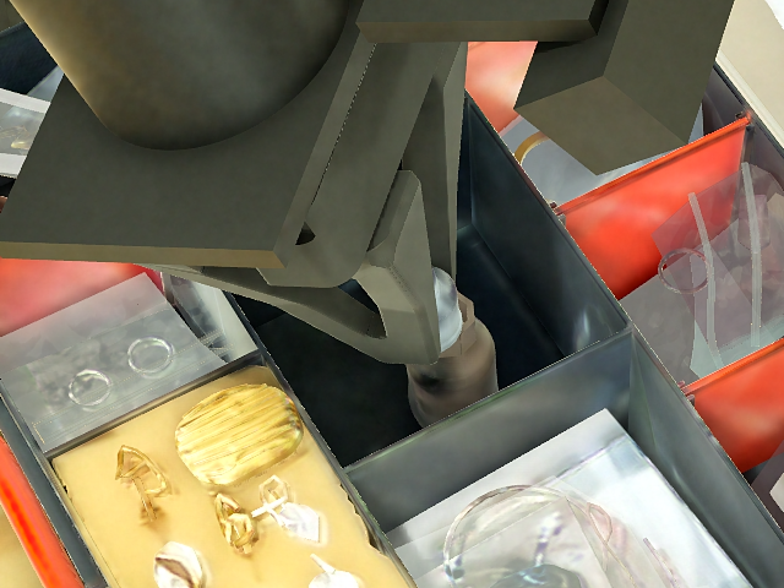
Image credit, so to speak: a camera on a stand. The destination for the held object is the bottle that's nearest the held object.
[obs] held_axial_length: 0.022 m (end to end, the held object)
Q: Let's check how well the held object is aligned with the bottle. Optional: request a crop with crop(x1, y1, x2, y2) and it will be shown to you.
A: crop(320, 240, 520, 440)
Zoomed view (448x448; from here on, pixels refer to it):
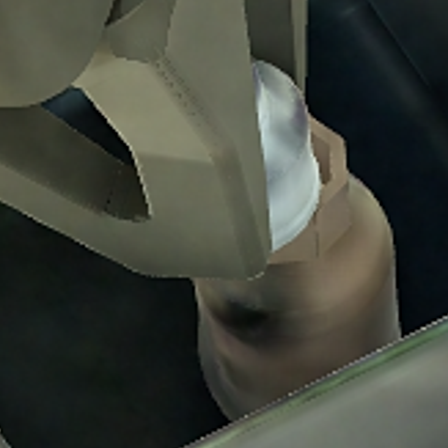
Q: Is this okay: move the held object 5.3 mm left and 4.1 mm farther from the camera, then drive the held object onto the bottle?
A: Not yet. That move goes the wrong way. Shift the held object 5.3 mm right and 4.1 mm farther from the camera. Then guide it straight on.
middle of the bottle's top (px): [285, 164]
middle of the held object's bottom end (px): [232, 191]
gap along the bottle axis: 2.2 mm
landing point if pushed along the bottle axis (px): [233, 203]
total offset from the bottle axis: 6.7 mm
